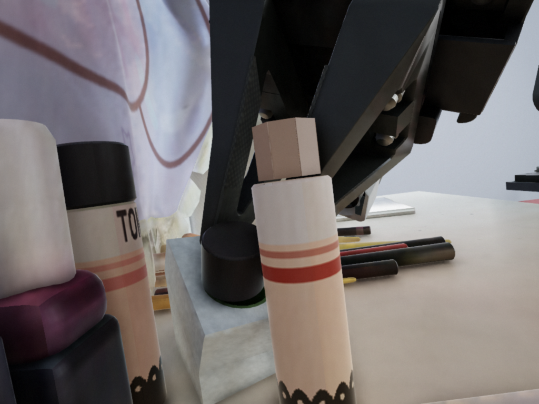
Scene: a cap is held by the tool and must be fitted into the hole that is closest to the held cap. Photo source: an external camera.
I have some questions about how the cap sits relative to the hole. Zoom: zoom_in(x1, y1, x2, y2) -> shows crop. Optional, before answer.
zoom_in(180, 190, 300, 310)
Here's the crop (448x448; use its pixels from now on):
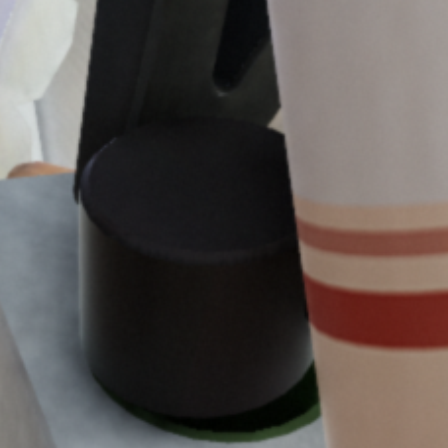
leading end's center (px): [200, 335]
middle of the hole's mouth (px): [217, 343]
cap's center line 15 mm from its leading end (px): [208, 188]
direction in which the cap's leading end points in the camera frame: [-0.10, 0.88, 0.46]
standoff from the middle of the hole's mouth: 0.002 m
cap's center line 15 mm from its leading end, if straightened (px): [227, 185]
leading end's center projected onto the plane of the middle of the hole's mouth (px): [197, 352]

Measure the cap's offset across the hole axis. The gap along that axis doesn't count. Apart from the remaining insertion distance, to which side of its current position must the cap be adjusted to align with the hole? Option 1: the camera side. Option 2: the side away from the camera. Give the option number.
2

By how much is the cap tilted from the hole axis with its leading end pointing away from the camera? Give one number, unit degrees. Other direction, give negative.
3

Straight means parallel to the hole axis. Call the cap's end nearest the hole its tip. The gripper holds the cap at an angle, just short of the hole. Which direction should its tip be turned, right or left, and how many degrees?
Left, 5 degrees

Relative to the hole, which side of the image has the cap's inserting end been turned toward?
Right

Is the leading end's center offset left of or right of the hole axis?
left

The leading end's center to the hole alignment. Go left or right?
right
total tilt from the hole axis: 6°
